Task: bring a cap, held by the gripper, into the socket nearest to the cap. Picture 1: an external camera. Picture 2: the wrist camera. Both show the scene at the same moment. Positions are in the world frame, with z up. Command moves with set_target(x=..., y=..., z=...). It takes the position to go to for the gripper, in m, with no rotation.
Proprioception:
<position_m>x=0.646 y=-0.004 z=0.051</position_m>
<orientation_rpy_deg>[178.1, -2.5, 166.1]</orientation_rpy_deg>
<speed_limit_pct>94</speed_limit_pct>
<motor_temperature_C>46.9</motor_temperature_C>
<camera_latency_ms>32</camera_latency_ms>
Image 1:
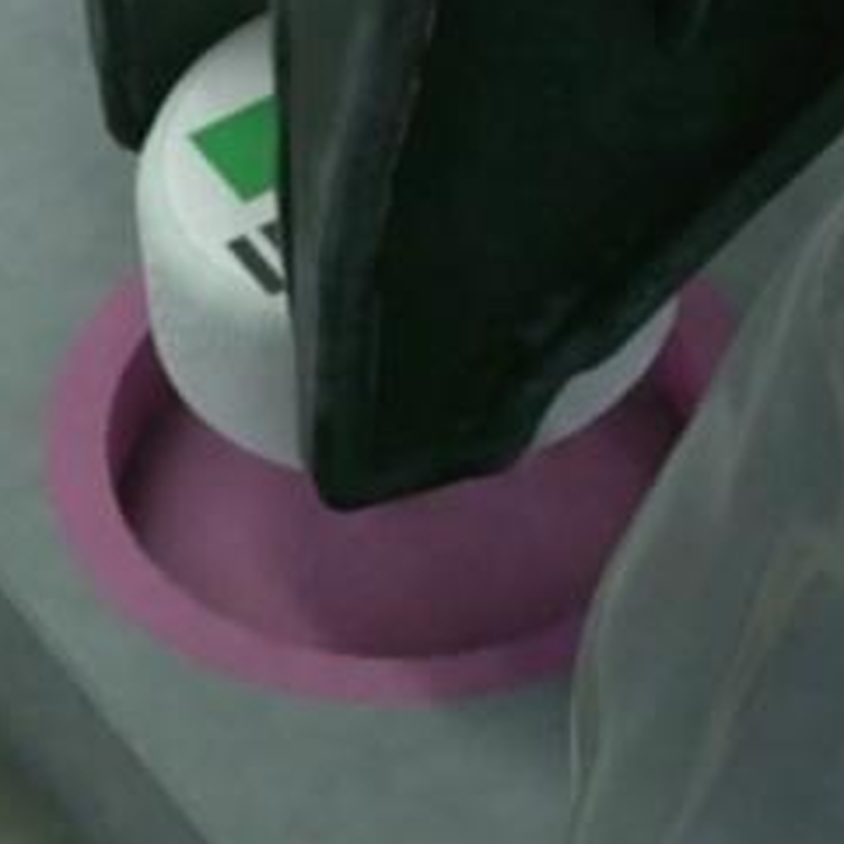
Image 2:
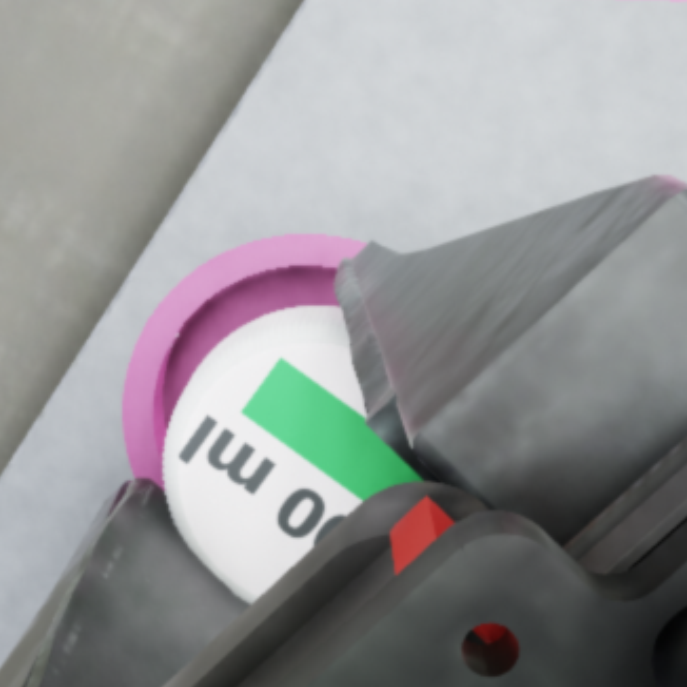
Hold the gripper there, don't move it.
set_target(x=0.646, y=-0.004, z=0.051)
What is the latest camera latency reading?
32 ms
